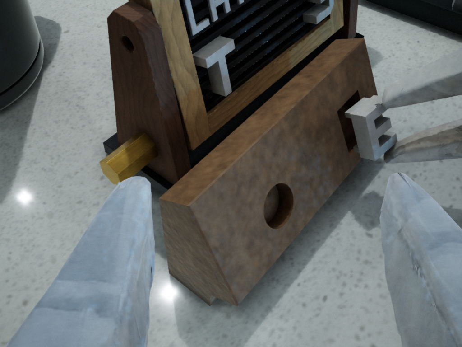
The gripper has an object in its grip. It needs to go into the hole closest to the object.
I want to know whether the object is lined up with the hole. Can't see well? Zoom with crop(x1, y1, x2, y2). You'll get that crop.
crop(300, 70, 430, 200)
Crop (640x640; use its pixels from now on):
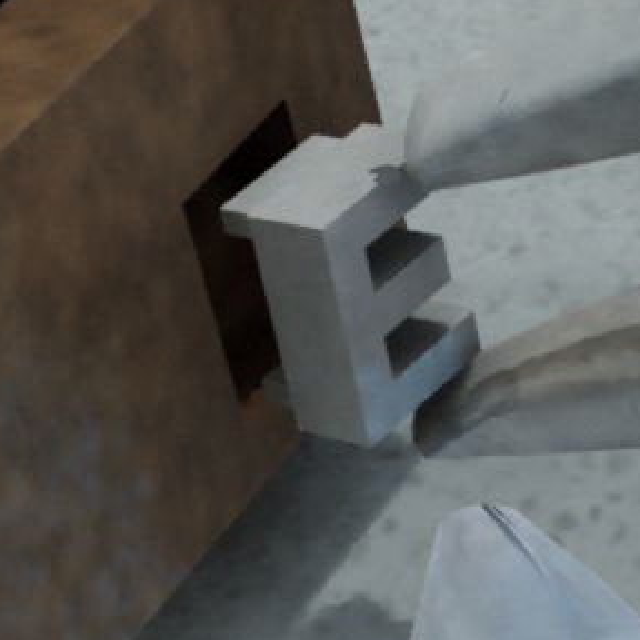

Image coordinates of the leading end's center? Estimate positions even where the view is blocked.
(289, 269)

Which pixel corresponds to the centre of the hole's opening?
(265, 264)

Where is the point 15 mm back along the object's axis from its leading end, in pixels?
(391, 290)

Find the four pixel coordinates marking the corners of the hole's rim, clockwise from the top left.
(285, 97), (341, 319), (246, 429), (182, 204)

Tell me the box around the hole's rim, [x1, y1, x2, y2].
[182, 97, 341, 429]

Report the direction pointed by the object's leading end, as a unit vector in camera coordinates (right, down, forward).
[-0.61, -0.23, 0.76]

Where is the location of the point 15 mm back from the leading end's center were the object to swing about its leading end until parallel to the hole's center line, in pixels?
(401, 278)

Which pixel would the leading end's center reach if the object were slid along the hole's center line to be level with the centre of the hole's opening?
(263, 267)

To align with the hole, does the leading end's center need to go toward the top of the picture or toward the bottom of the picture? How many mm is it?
Up, 0.4 mm

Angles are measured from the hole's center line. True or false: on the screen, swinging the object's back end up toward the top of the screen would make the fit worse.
False

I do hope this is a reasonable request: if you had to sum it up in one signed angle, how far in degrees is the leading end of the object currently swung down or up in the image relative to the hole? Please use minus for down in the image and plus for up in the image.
+6°

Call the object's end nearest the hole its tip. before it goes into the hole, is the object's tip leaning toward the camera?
no

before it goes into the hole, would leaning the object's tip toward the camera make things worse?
no

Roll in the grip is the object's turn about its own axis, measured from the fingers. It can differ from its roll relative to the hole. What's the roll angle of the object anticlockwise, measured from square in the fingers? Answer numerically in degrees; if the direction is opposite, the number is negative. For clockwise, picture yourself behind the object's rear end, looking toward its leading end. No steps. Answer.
-9
